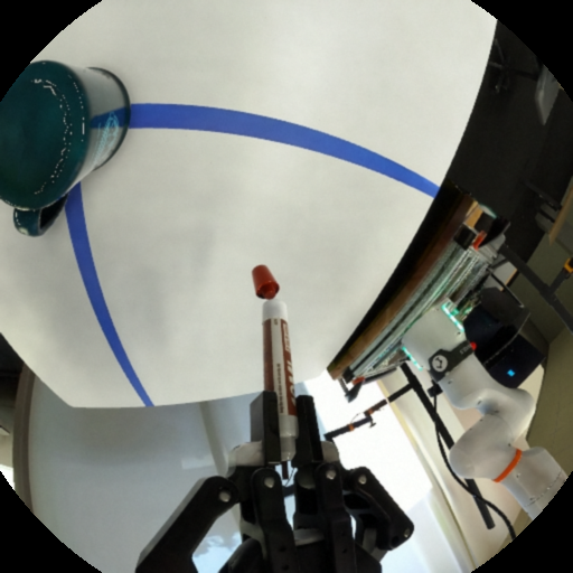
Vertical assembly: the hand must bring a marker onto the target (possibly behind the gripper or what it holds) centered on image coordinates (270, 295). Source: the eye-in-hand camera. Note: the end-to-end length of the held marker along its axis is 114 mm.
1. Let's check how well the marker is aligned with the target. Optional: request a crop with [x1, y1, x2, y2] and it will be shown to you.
[220, 240, 340, 360]
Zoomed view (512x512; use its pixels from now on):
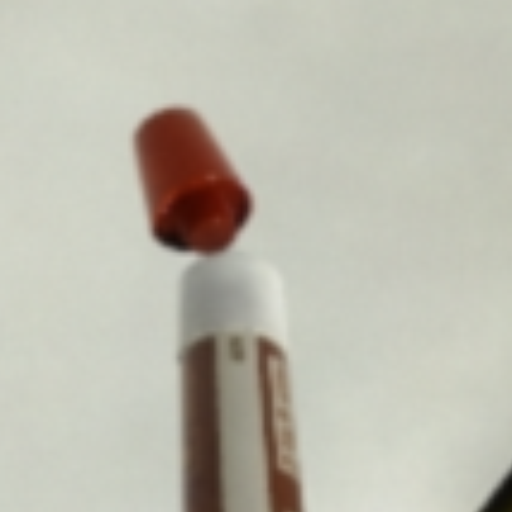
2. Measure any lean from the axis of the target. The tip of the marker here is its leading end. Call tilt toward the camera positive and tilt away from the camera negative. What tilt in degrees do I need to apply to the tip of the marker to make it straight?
+7.0°
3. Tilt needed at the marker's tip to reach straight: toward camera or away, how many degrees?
Toward, 7.0°
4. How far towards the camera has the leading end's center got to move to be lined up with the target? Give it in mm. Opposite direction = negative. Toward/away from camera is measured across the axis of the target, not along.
2.9
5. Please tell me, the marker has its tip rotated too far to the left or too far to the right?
Too far to the right.
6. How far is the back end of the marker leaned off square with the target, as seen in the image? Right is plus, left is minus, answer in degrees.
-14.7°
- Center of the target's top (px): [213, 238]
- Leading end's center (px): [229, 287]
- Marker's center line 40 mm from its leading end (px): [240, 488]
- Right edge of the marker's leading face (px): [279, 276]
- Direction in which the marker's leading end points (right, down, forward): [-0.08, -0.67, 0.74]
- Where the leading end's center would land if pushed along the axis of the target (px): [213, 250]
